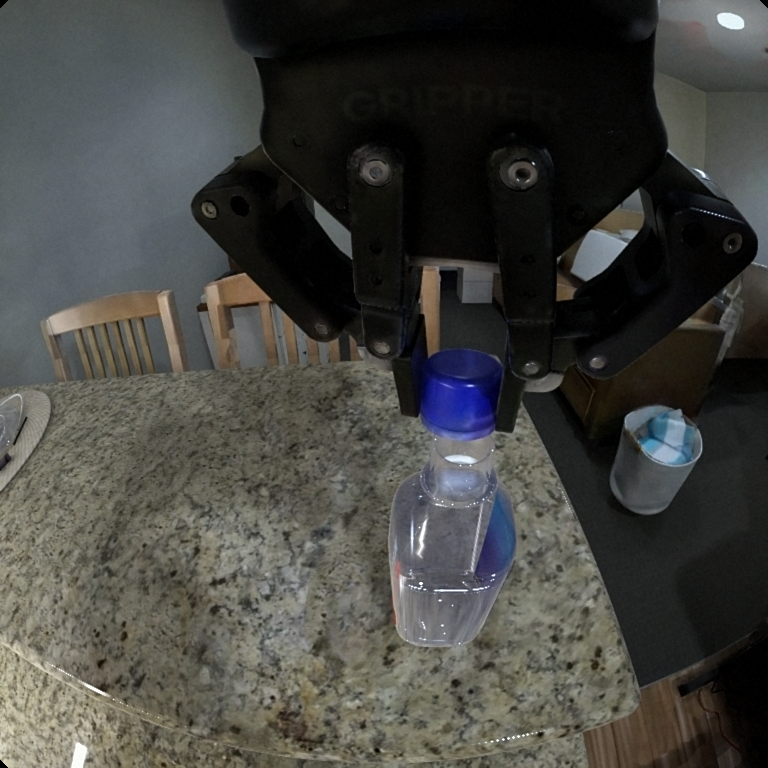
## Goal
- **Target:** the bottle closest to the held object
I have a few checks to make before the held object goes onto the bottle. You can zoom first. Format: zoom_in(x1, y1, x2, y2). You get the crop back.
zoom_in(370, 330, 530, 490)
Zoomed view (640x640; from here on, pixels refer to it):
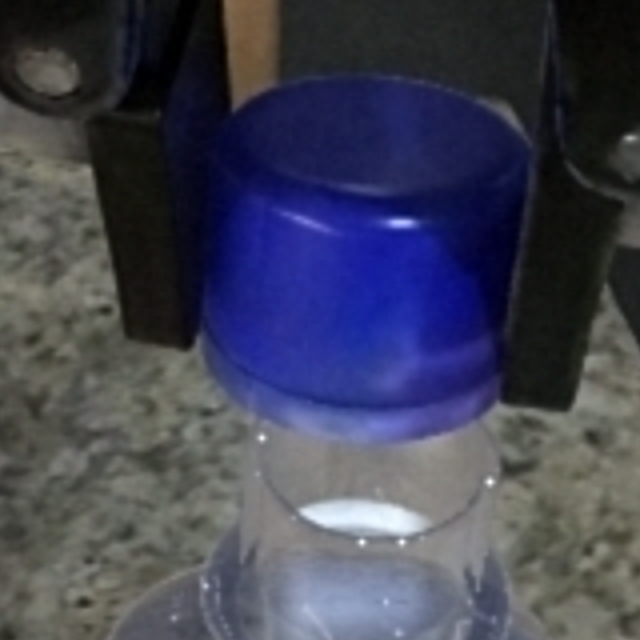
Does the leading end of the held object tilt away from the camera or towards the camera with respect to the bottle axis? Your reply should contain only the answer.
towards
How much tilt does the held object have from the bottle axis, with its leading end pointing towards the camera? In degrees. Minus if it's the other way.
4
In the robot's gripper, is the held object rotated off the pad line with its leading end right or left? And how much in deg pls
0°
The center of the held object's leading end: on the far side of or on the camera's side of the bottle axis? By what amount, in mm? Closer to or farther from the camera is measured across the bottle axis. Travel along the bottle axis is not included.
far side, 6.5 mm
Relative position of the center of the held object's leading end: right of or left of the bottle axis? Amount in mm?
left, 2.7 mm
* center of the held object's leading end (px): [357, 348]
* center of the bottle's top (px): [374, 456]
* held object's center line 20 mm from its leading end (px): [375, 165]
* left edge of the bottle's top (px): [245, 443]
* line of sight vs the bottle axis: 48°
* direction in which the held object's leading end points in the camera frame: [0.02, 0.87, 0.49]
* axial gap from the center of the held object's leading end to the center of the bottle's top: 7.9 mm
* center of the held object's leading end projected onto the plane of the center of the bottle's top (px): [351, 410]
